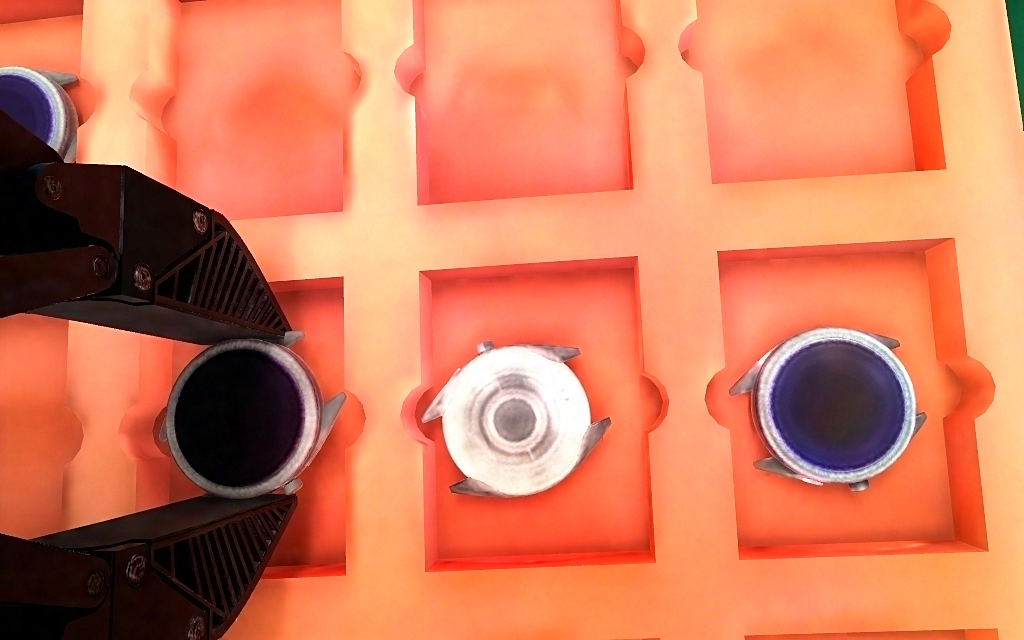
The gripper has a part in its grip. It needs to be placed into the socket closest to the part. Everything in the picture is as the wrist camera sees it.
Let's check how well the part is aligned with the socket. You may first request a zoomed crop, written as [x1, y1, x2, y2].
[0, 10, 630, 640]
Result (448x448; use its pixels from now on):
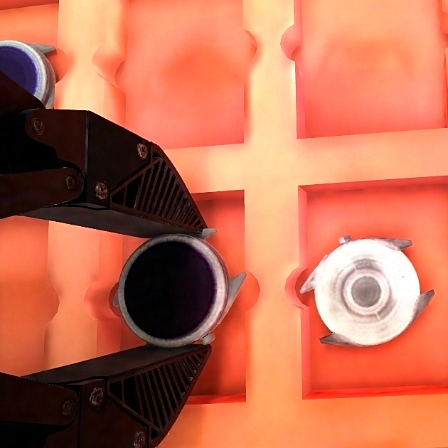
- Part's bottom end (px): [182, 289]
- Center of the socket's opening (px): [171, 297]
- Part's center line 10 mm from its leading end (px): [169, 289]
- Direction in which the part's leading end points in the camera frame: [0.09, 0.13, 0.99]
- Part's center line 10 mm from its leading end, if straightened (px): [169, 289]
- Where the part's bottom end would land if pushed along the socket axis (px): [184, 289]
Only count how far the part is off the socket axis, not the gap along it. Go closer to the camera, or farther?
Farther.
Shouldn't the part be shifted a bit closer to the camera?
No
